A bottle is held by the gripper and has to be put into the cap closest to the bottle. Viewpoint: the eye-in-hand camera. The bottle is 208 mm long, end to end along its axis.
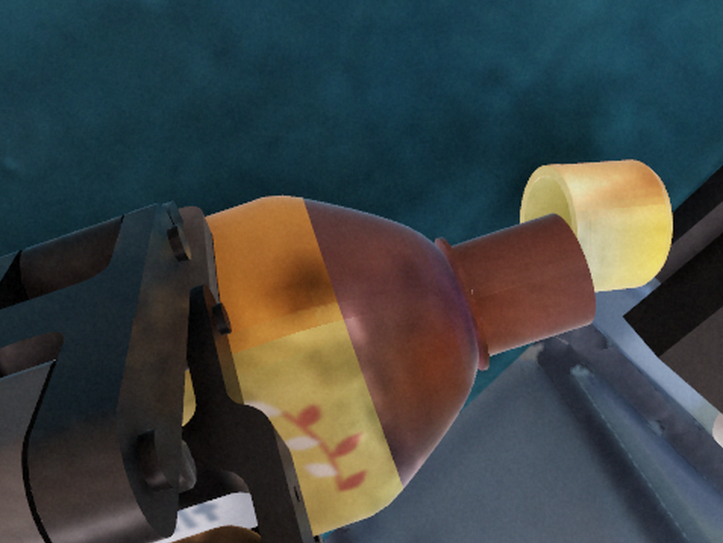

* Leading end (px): (569, 268)
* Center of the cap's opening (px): (546, 232)
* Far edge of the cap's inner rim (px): (524, 235)
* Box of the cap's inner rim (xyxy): [523, 176, 572, 286]
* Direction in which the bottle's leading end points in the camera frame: [0.95, -0.32, -0.05]
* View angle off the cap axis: 66°
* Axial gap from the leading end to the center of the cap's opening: 4.0 mm
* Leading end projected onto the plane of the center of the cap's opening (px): (587, 267)
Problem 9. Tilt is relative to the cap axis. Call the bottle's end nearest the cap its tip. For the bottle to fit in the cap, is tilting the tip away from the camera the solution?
Yes
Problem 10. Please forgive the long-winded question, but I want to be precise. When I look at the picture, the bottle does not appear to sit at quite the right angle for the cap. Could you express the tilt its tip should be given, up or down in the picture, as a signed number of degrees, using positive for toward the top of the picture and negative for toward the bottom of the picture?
-13°
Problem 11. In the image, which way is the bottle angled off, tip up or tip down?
Tip up
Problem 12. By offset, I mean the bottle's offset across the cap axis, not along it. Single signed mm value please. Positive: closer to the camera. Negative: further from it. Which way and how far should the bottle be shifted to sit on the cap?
-18.9
